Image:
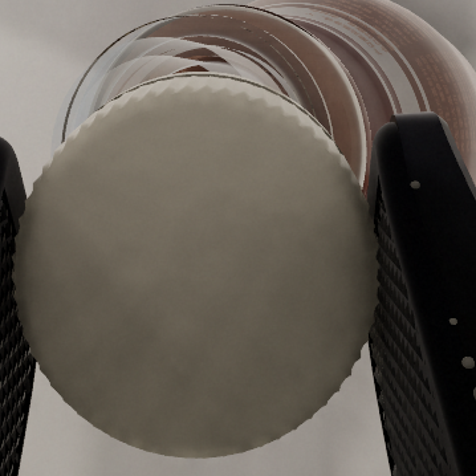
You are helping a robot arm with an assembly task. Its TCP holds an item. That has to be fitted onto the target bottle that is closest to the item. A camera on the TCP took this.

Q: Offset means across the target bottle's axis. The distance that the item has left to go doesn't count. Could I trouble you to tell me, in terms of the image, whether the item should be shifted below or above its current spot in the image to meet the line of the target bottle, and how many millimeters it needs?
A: Above, 8.8 mm
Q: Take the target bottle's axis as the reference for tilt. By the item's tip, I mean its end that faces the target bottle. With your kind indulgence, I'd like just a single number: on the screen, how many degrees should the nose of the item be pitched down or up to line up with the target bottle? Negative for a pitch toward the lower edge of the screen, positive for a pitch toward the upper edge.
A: -9.2°
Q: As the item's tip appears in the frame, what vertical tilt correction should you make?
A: Tip tilted down
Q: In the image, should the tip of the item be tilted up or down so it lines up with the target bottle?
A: down
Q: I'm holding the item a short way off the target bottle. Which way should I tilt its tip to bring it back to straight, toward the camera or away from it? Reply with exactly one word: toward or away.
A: toward
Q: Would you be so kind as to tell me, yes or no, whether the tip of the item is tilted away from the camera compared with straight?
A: Yes
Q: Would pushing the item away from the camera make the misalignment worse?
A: No
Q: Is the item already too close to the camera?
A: Yes
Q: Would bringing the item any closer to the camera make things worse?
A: Yes
